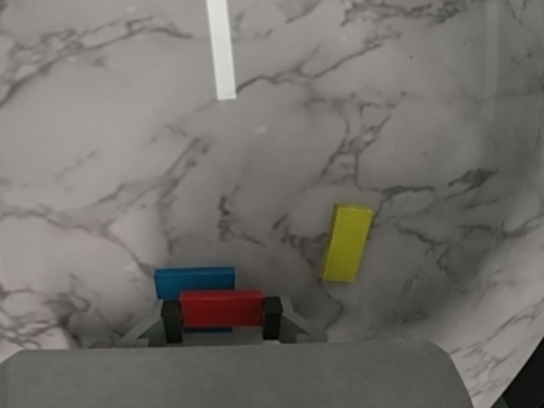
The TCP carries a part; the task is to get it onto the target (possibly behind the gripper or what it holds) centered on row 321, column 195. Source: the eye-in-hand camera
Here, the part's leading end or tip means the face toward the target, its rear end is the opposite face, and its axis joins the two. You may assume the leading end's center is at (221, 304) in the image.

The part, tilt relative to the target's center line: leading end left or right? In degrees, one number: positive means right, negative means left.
0

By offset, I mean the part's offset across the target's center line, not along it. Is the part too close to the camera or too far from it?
Too close

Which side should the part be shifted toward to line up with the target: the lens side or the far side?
the far side

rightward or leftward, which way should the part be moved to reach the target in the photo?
leftward

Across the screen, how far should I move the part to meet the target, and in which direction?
14.5 mm to the left
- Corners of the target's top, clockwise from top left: (156, 308), (233, 306), (232, 333), (160, 334)
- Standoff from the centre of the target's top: 4.3 mm
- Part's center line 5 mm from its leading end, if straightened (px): (221, 310)
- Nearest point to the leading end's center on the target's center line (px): (195, 325)
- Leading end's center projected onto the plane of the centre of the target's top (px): (221, 299)
